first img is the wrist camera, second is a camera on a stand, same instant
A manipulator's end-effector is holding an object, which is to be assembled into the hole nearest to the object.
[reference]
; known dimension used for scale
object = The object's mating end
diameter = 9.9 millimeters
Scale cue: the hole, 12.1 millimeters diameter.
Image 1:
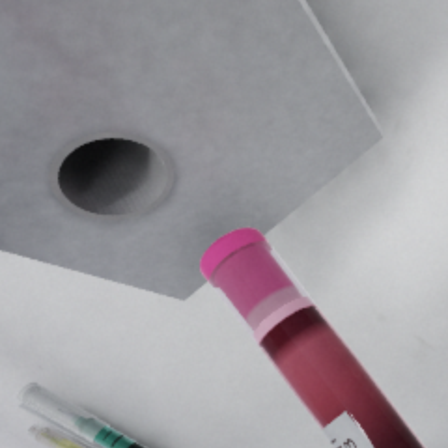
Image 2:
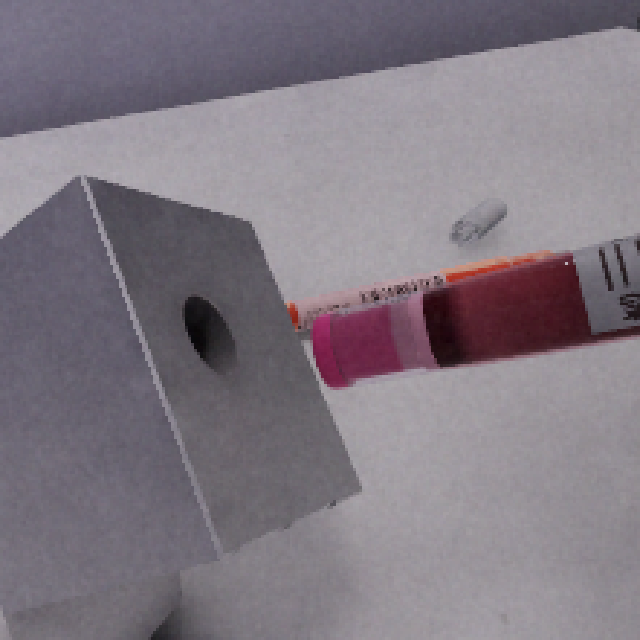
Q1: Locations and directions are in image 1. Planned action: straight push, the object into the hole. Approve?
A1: Not yet. Swing the object's rear end 8° left and 8° to the near side, pivoting on its leading end. Move the object 8 mm left and 4 mm to the near side. Then slide it straight in.
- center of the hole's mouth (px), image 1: [116, 179]
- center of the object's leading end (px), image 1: [229, 249]
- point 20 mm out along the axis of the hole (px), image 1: [192, 315]
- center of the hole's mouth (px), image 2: [211, 335]
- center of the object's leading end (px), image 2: [323, 353]
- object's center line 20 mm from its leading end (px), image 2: [505, 315]
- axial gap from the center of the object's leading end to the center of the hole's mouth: 11 mm
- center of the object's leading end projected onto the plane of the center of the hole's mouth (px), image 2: [248, 385]
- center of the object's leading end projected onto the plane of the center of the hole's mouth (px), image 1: [190, 182]
